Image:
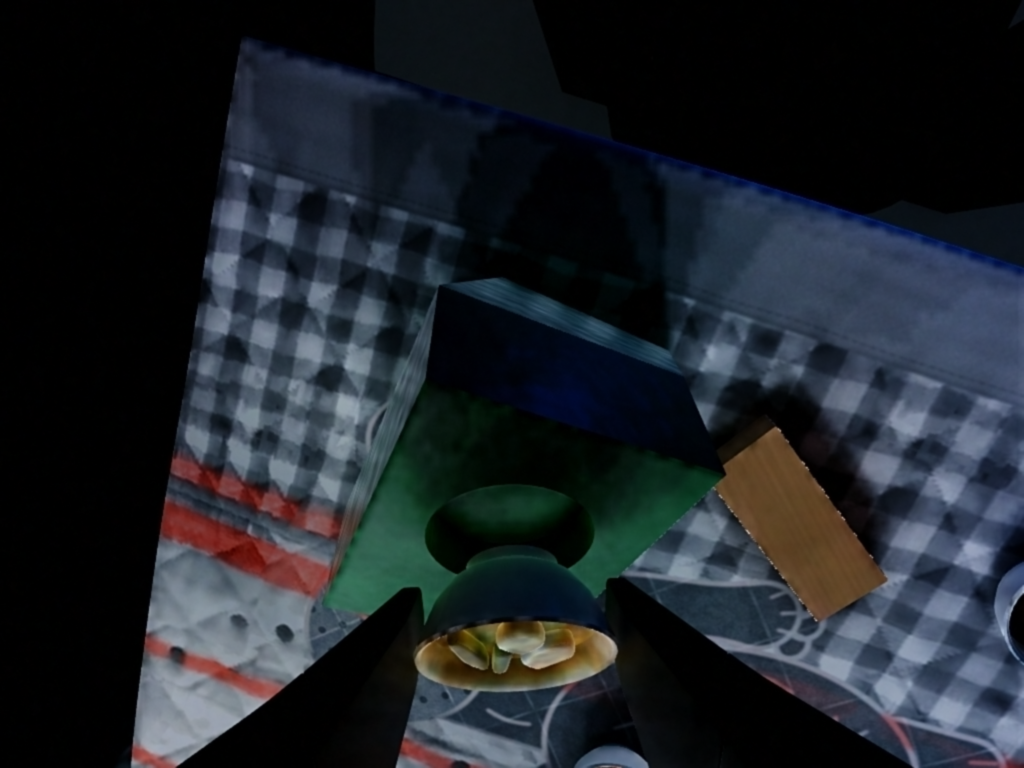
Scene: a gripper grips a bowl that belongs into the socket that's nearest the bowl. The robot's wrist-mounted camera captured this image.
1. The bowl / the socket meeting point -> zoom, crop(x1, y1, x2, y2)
crop(370, 390, 640, 660)
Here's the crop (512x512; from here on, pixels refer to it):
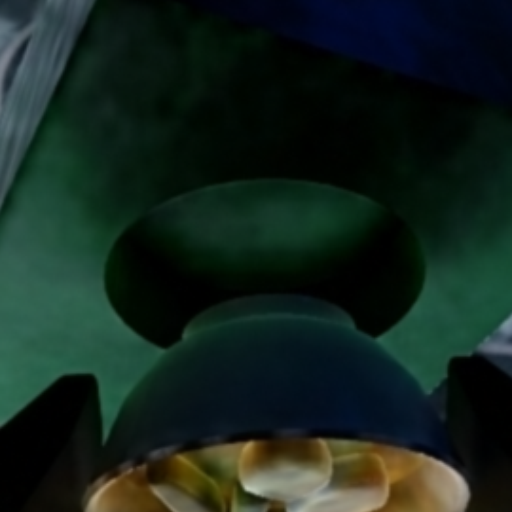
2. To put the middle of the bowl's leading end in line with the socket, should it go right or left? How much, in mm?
left, 0.3 mm
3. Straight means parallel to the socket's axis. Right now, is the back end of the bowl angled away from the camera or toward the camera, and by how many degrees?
Away from the camera, 5.2 degrees
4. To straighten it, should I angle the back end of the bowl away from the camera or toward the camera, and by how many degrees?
Toward the camera, 5.2 degrees
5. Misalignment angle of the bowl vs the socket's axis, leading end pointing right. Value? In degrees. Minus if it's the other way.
-0.8
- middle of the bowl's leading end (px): (269, 336)
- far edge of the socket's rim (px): (268, 367)
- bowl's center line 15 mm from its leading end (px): (275, 463)
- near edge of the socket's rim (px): (261, 178)
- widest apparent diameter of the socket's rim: 322 px
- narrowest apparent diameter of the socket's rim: 187 px
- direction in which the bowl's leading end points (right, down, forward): [-0.05, -0.71, 0.70]
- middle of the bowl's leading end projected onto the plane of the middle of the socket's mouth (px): (267, 284)
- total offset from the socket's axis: 0.6 mm
